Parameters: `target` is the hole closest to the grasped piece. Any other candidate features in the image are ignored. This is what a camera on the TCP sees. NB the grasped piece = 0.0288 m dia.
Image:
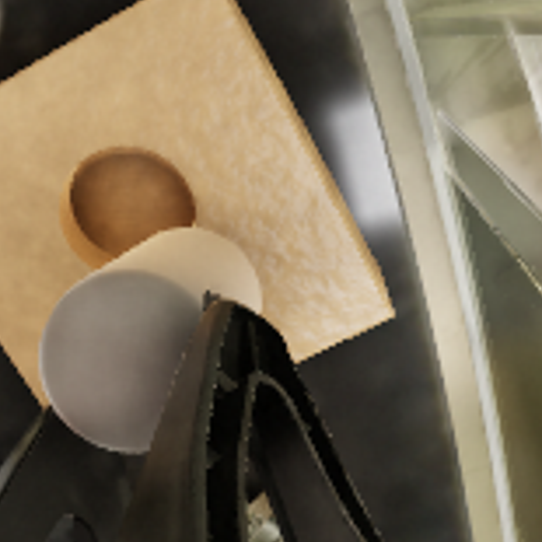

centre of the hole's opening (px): [126, 214]
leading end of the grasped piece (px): [191, 297]
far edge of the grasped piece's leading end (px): [167, 359]
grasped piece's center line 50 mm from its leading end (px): [125, 366]
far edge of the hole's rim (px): [107, 275]
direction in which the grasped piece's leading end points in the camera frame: [0.26, -0.09, 0.96]
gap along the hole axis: 15.9 mm
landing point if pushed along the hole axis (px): [196, 269]
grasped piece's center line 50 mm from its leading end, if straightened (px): [165, 422]
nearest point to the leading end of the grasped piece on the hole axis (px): [115, 237]

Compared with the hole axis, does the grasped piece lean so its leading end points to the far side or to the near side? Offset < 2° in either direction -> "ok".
far side

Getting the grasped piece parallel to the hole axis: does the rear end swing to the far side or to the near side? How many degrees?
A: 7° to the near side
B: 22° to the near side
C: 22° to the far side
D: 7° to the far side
D

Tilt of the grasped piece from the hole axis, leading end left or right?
right

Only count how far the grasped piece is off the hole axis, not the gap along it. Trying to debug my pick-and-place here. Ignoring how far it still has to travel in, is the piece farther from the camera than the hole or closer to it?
Farther

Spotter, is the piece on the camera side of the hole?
No
